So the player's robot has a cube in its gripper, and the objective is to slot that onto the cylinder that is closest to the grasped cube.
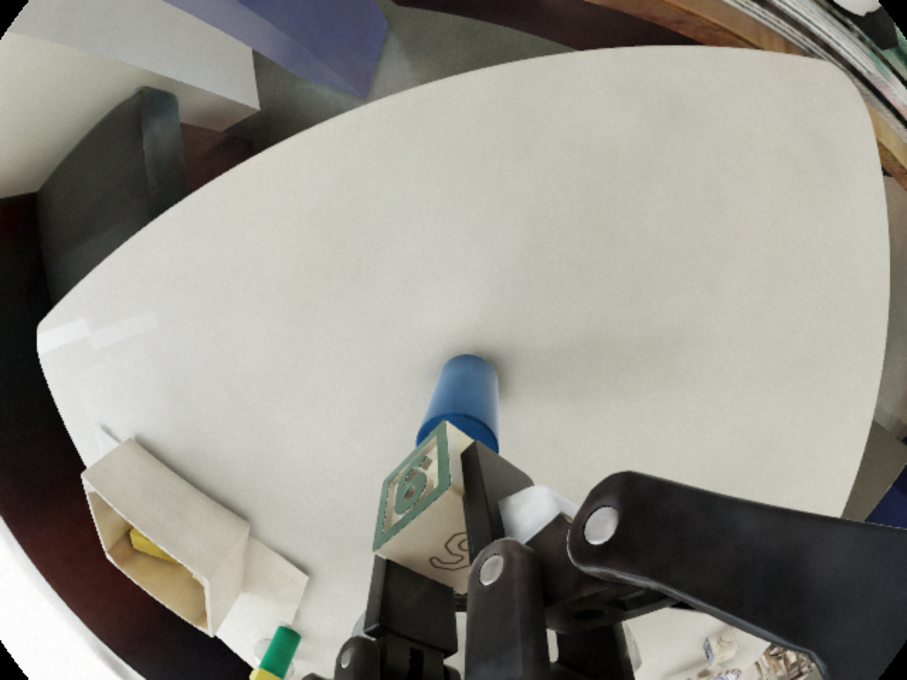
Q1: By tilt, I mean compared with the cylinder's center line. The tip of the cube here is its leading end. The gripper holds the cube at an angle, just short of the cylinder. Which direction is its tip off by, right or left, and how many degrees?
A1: Left, 9 degrees
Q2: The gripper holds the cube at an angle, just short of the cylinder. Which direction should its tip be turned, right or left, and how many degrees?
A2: Right, 9 degrees
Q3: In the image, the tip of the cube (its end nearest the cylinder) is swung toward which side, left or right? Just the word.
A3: left
